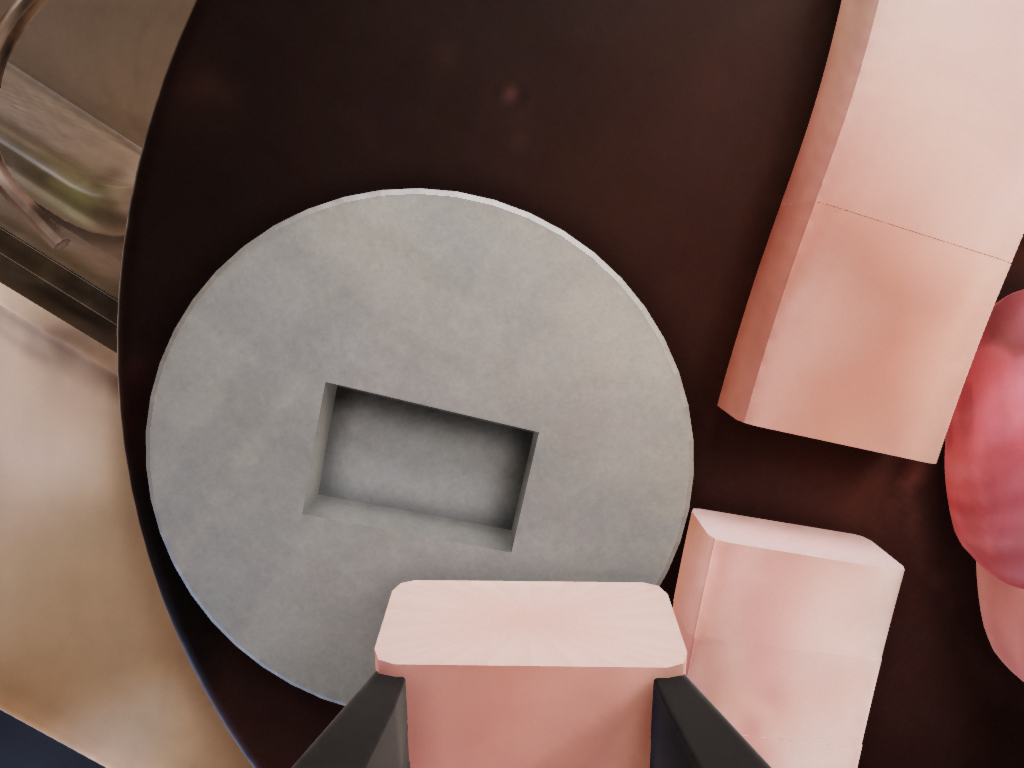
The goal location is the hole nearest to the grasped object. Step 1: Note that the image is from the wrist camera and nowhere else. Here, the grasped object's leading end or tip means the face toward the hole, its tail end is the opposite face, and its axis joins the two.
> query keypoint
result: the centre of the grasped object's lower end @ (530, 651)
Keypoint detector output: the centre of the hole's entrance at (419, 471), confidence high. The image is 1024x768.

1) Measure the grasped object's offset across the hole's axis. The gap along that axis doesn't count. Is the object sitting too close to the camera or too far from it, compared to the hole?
Too far
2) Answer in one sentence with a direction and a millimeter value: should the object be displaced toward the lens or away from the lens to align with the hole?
It should be displaced 16 mm toward the lens.
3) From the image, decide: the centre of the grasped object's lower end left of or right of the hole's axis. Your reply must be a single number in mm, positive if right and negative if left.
22
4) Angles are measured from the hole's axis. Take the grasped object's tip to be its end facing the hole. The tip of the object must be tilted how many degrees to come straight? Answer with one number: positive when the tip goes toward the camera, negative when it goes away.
-7°
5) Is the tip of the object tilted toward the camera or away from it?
toward
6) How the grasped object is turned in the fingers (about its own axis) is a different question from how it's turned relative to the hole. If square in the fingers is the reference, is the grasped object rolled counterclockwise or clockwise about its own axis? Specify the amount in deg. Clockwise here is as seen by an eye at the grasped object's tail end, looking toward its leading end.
Counterclockwise, 1°
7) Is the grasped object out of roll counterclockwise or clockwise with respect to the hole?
Counterclockwise
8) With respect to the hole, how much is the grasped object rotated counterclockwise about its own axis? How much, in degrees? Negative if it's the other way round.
13
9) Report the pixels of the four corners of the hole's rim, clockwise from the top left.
(324, 382), (540, 427), (510, 556), (301, 513)
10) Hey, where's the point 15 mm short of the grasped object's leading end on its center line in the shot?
(531, 724)
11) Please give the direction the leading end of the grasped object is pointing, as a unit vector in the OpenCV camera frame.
[0.01, -0.29, 0.96]
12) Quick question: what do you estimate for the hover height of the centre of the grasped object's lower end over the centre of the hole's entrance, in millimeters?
30 mm
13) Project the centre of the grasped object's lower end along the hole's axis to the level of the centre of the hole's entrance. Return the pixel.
(526, 568)
